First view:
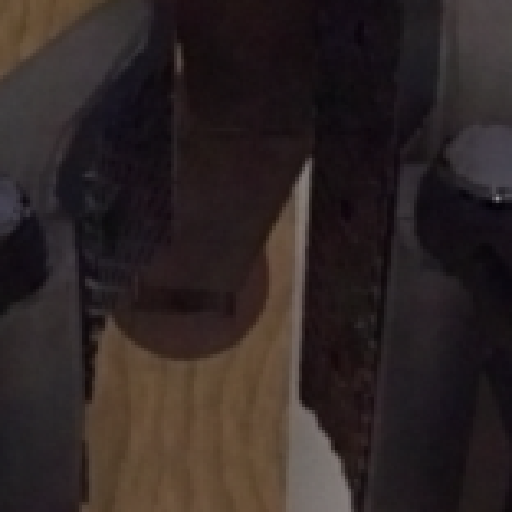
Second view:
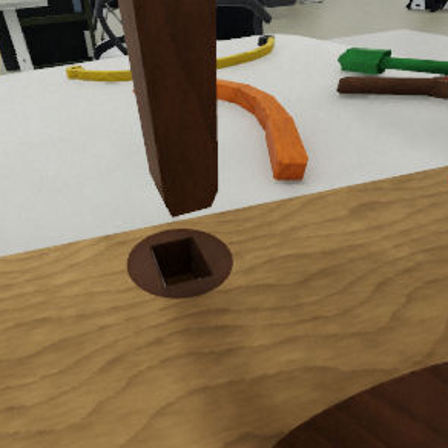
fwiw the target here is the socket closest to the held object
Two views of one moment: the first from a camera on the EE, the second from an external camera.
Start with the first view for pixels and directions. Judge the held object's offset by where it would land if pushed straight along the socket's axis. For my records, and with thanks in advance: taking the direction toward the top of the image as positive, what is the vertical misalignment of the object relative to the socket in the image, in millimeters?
-1 mm
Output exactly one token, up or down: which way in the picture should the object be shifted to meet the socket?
up
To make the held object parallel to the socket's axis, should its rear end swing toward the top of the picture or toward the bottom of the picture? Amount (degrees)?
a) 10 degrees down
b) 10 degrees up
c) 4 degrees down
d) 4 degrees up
c
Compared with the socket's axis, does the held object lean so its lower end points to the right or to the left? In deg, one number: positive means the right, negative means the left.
-1
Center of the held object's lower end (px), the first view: (191, 261)
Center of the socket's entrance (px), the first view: (185, 275)
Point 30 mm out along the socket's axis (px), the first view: (200, 231)
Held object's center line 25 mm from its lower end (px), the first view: (210, 207)
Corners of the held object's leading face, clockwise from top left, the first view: (149, 227), (236, 235), (233, 295), (144, 287)
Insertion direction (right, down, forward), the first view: [-0.07, 0.28, 0.96]
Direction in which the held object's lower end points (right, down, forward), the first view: [-0.10, 0.35, 0.93]
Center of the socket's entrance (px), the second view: (179, 259)
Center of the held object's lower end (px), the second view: (183, 198)
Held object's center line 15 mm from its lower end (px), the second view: (175, 124)
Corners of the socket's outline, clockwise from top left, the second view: (150, 246), (191, 238), (210, 274), (164, 284)
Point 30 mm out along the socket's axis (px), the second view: (174, 138)
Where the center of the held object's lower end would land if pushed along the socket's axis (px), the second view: (184, 259)
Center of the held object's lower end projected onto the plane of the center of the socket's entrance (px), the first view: (183, 284)
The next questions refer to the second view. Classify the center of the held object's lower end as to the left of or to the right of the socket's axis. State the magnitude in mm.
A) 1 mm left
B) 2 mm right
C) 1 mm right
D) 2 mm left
B
